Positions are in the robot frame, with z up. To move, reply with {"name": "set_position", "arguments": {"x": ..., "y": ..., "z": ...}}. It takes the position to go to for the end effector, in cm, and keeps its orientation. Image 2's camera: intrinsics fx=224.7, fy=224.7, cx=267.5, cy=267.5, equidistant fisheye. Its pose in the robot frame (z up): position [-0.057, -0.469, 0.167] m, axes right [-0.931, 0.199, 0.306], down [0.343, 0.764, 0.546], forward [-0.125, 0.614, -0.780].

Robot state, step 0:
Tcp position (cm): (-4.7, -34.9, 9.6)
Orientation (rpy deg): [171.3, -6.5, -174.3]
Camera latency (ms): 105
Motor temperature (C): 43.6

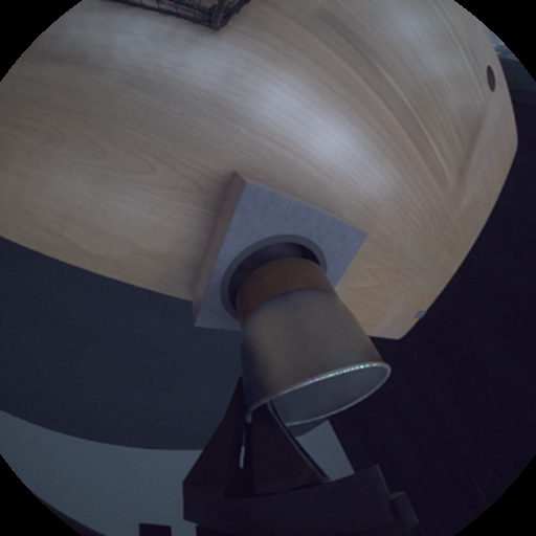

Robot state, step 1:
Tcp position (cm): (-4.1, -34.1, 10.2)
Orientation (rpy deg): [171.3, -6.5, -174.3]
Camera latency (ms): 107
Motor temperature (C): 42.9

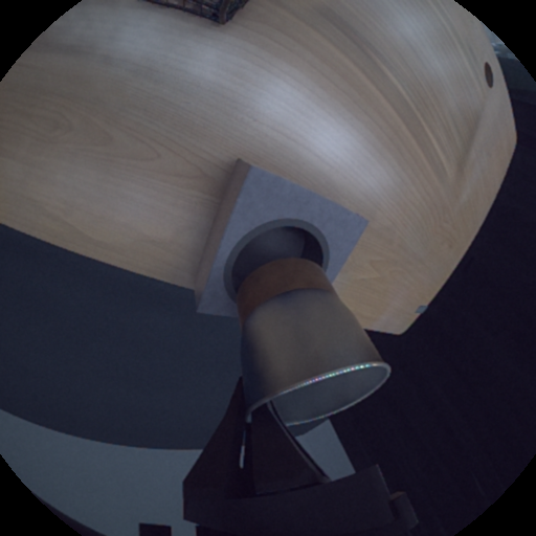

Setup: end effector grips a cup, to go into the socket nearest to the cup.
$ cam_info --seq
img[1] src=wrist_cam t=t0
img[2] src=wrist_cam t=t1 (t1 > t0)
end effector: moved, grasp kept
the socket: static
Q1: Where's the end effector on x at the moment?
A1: -4.1
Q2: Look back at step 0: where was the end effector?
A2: (-4.7, -34.9, 9.6)
